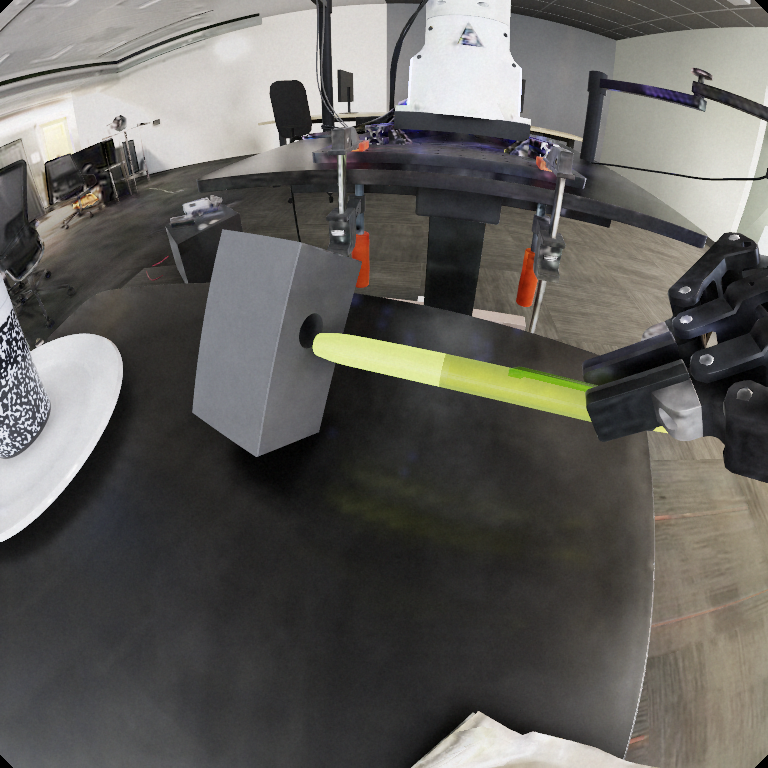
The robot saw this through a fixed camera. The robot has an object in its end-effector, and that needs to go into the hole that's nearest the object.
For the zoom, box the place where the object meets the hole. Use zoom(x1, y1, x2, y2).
zoom(270, 260, 430, 420)
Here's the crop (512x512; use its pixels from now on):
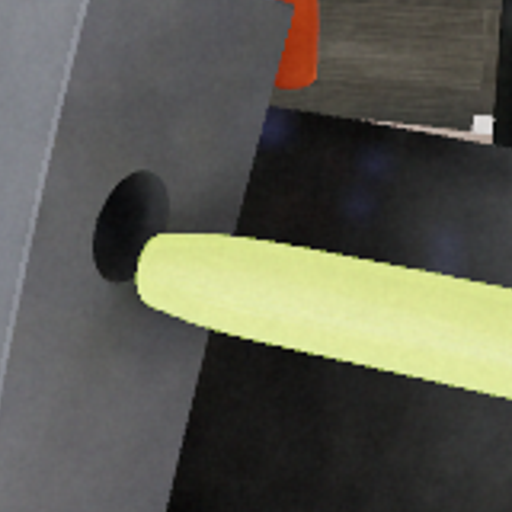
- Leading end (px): (150, 267)
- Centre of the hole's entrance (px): (132, 227)
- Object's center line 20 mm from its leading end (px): (298, 298)
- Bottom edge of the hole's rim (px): (110, 282)
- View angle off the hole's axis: 55°
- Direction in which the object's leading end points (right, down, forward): [-0.95, -0.22, 0.22]
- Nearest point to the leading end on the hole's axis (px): (145, 232)
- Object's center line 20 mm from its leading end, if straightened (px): (281, 319)
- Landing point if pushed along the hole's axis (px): (136, 262)
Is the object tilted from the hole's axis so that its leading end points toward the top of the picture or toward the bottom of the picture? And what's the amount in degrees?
9° down
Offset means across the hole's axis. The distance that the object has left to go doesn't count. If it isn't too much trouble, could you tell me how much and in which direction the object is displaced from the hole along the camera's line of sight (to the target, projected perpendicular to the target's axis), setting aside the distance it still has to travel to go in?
3.8 mm away from the camera
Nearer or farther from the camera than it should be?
farther
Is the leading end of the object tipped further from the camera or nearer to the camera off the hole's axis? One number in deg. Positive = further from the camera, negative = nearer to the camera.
-9
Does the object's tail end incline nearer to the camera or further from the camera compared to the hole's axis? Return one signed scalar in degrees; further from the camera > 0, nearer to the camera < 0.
+9
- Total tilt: 13°
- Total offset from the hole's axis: 5.5 mm
